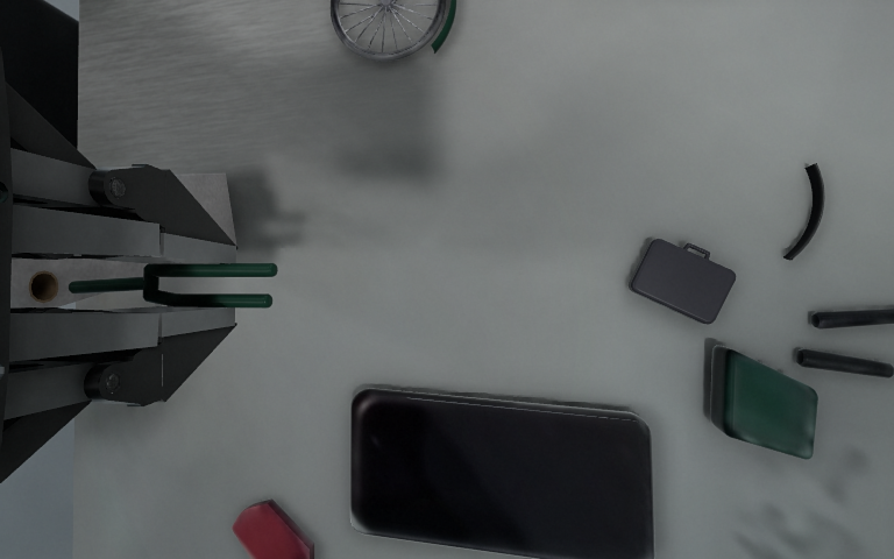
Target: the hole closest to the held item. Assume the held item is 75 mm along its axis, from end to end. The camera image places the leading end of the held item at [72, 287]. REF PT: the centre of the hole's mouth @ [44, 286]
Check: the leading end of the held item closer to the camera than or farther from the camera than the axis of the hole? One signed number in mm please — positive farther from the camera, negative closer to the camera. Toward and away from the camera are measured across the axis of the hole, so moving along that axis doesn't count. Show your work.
Leading end at [72, 287], hole at [44, 286]
Gap along the axis ≈ 13.1 mm
Pushed straight in, it lands at [39, 287]
Its miss has a component of 4.5 px closer to the camera
Scale that way ≈ 2.91 px/mm
Offset = 4.5 / 2.91 = 1.5 mm
So: -1.5
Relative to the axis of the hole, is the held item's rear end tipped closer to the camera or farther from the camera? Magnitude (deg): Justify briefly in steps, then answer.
If it were straight, the held item would be seen about 43° from end-on
It's seen about 42° from end-on
Its rear end leans 43 - 42 = 1° closer to the camera, so its leading end points farther from the camera
So: Closer, 1 degree
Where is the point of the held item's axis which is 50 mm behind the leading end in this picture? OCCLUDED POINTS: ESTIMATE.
[204, 286]
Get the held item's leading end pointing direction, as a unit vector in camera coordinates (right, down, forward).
[-0.99, 0.01, 0.16]
